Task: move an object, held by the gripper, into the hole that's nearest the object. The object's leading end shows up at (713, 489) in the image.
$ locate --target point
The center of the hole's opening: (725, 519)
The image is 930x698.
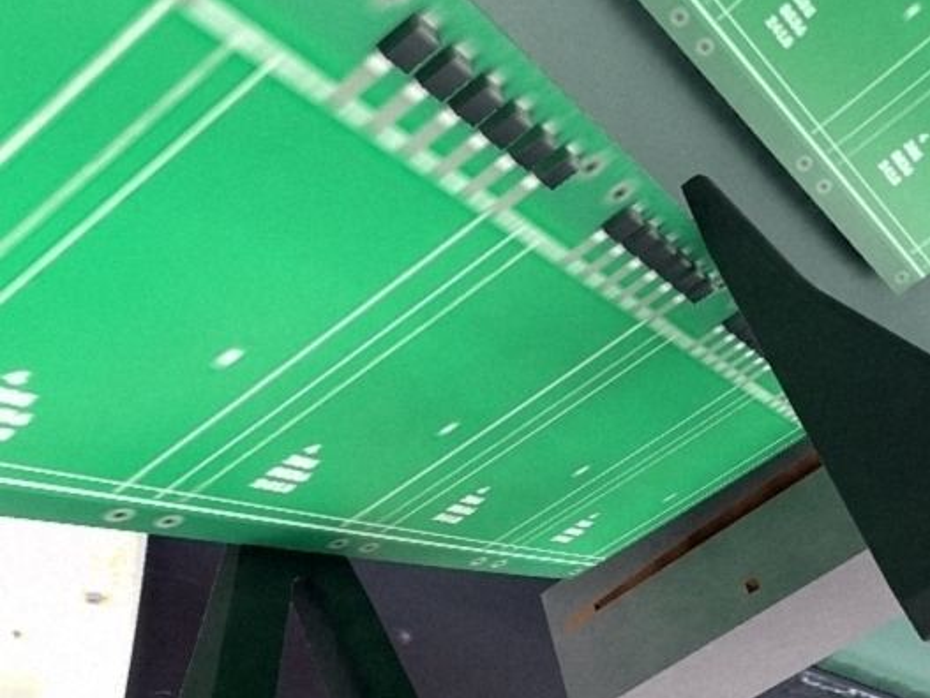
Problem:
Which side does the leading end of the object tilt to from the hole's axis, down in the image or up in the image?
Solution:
up
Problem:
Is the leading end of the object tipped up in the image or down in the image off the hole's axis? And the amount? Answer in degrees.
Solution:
2° up
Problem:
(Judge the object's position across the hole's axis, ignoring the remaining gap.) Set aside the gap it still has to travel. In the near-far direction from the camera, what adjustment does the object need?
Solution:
Move it nearer the camera.
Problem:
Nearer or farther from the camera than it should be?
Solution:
farther
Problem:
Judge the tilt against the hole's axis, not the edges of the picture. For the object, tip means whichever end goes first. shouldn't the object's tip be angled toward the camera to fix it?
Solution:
yes
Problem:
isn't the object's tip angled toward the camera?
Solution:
no
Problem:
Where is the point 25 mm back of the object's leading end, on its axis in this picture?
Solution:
(667, 472)
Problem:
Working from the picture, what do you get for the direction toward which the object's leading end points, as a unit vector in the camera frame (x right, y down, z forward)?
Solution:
[0.40, 0.18, 0.90]
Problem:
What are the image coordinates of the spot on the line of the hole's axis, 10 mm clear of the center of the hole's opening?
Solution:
(701, 508)
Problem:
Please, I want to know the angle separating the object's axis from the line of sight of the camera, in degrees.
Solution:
23
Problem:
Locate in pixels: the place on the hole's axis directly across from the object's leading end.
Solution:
(712, 513)
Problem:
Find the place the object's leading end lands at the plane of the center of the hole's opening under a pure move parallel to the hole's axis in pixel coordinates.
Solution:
(726, 496)
